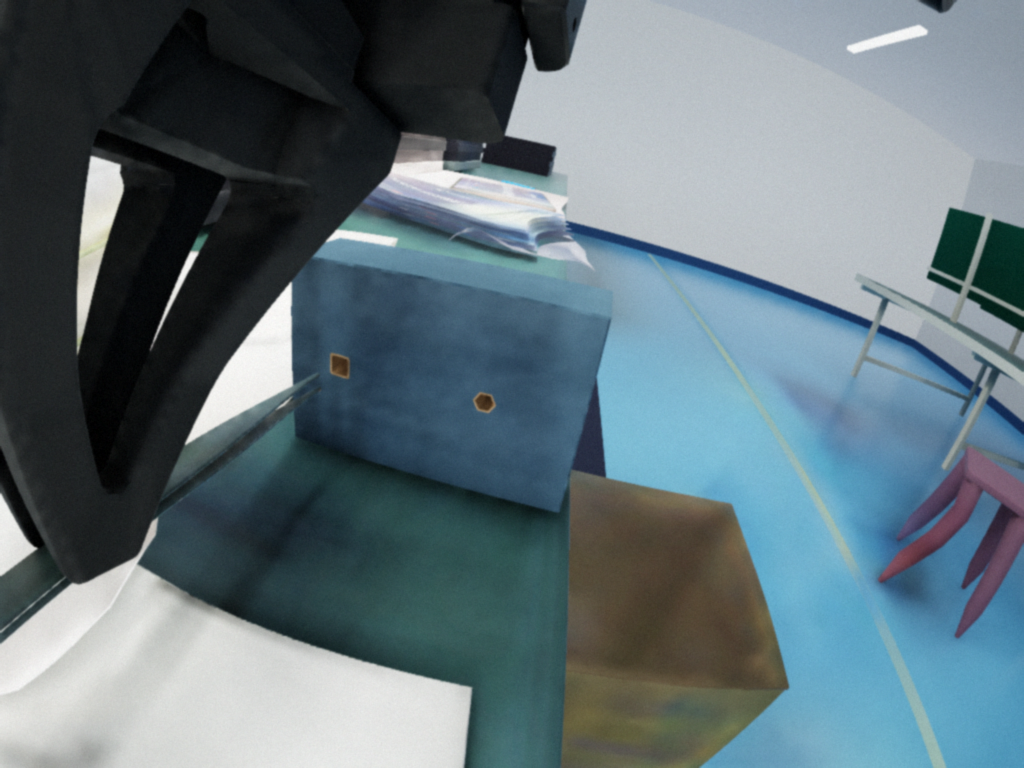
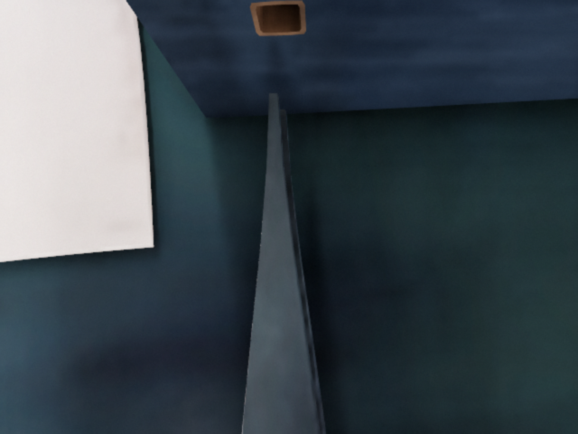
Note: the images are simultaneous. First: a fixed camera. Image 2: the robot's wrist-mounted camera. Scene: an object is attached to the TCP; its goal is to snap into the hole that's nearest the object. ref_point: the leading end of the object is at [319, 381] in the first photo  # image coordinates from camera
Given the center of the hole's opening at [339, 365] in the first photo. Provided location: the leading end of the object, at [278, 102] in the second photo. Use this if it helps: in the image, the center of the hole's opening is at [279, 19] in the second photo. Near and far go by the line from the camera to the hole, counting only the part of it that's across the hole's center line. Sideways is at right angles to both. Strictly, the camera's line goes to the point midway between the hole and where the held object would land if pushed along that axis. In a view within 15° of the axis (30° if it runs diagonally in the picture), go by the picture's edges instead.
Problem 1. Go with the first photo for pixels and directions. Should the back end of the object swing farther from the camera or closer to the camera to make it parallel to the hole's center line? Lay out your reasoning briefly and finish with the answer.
Leading end at [319, 381]
50 mm back along its center line: [191, 464]
If it were straight, that would be at [195, 484]
The difference has a component of 8.4 px closer to the camera
At about 2.55 px/mm, that's 8.4 / 2.55 = 3.3 mm
Its back end leans asin(3.3 / 50) = 4° that way, so its leading end points farther from the camera
=> farther
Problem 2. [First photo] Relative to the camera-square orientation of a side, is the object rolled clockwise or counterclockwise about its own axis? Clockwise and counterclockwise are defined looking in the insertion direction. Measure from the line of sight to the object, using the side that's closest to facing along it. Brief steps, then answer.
Across its leading end, its midline runs from [318, 372] to [320, 389]
Square to the camera, that would run from [314, 373] to [323, 389]
So it's rolled about 31° clockwise
=> clockwise
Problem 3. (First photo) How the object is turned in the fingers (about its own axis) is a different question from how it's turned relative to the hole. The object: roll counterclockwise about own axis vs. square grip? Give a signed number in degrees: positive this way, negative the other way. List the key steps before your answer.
Across its leading end, its midline runs from [318, 372] to [320, 389]
Square in the fingers, that would run from [319, 372] to [318, 389]
So it's rolled about 10° counterclockwise
=> +10
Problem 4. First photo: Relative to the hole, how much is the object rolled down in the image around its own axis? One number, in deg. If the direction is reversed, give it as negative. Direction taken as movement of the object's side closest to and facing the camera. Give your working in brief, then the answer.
Across its leading end, its midline runs from [318, 372] to [320, 389]
Matched to the hole, that would run from [319, 372] to [318, 389]
So it's rolled about 9° up in the image
=> -9
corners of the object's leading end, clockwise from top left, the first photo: [316, 372], [320, 372], [321, 390], [318, 389]
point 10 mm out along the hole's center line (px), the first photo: [321, 379]
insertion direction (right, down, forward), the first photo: [0.20, -0.41, 0.89]
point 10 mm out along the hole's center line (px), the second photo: [281, 96]
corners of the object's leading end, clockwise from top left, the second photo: [268, 93], [277, 91], [287, 111], [278, 112]
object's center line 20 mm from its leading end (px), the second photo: [280, 270]
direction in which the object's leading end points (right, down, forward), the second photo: [-0.02, -0.97, 0.24]
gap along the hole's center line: 10.7 mm
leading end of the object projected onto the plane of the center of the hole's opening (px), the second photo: [276, 20]
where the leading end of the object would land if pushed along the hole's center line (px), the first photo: [338, 366]
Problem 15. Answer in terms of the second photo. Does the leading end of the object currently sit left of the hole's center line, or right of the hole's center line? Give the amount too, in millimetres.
0.4 mm left
